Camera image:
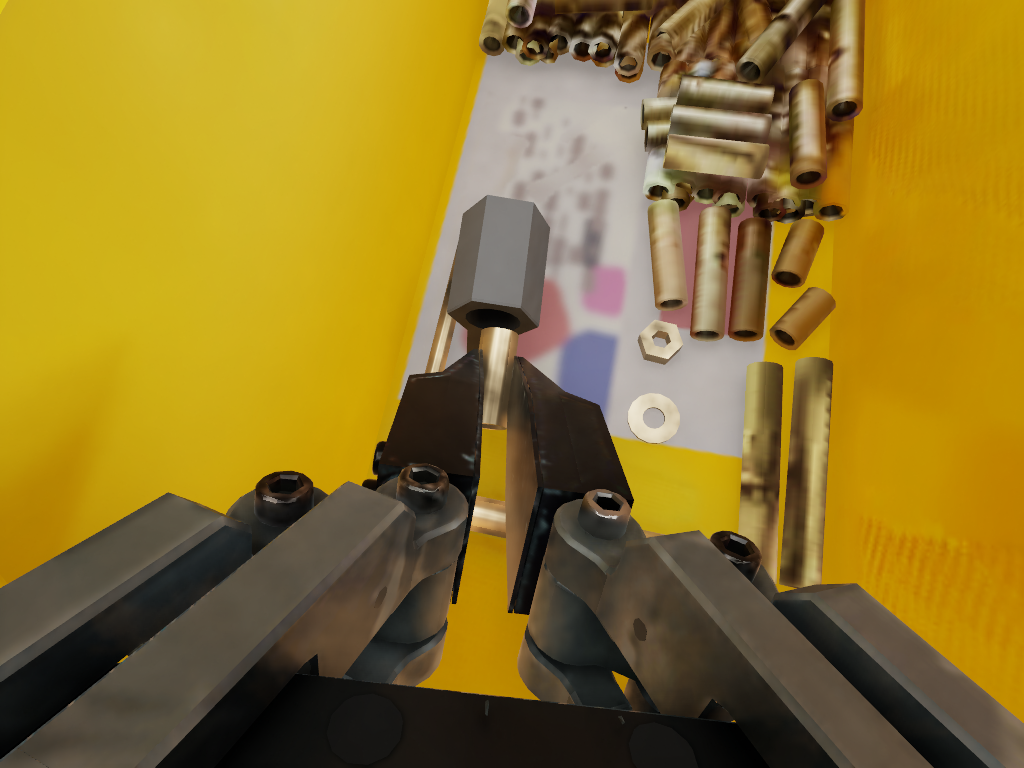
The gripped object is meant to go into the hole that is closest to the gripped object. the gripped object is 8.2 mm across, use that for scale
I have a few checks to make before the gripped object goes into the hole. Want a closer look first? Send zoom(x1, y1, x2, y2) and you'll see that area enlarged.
zoom(420, 250, 610, 440)
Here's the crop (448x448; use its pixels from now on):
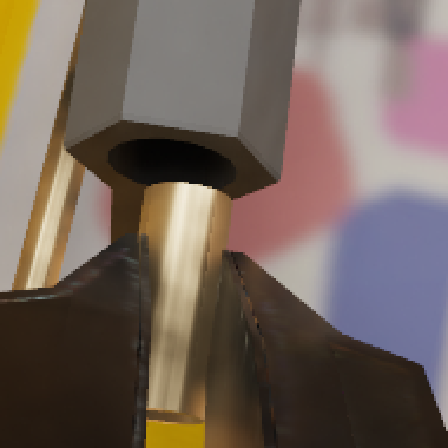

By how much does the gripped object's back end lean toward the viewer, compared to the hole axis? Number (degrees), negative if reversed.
-3.4

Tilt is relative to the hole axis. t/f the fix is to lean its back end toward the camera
true

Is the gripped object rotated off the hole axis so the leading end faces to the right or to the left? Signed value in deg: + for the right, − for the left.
0.2

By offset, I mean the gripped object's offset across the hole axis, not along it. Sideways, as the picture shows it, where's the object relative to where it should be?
Too far right

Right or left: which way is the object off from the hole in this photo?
It's off to the right.
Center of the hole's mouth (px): [172, 166]
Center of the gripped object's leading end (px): [188, 197]
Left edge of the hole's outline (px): [106, 157]
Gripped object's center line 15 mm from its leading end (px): [167, 354]
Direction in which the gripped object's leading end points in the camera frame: [0.12, -0.97, 0.23]
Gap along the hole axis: 3 mm
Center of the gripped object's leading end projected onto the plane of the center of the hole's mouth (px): [192, 168]
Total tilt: 3.4°
